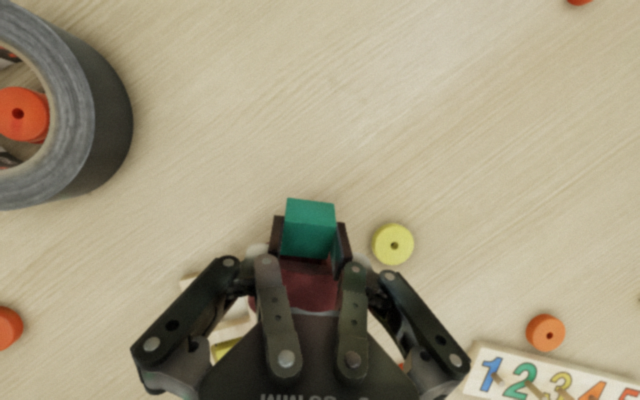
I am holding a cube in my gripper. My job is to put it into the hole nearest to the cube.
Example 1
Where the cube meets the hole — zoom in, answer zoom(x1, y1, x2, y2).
zoom(240, 170, 350, 280)
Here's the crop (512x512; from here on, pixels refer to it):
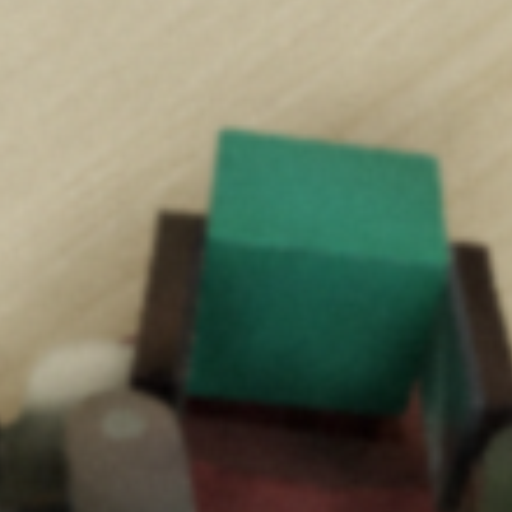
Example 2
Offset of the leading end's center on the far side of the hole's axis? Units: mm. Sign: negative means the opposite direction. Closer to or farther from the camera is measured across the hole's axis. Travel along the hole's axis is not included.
-0.8
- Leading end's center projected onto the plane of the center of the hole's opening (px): [287, 400]
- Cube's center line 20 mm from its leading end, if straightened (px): [320, 224]
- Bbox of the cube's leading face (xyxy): [182, 281, 406, 420]
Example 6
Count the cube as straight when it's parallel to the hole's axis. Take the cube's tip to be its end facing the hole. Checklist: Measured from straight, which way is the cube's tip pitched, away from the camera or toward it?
The tip is pitched 28.2° away from the camera.
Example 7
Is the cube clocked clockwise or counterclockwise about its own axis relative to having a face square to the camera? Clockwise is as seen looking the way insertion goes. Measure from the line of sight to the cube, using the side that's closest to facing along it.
Counterclockwise
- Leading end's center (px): [297, 348]
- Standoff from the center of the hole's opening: 8.6 mm
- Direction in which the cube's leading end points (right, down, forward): [-0.18, 0.79, 0.59]
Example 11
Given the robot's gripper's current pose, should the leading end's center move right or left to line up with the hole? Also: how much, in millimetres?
0.1 mm right
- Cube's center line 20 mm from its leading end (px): [317, 253]
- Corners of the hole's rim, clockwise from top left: [179, 356], [386, 386], [408, 446], [175, 413]
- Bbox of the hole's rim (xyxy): [175, 356, 408, 446]
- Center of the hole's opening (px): [288, 399]
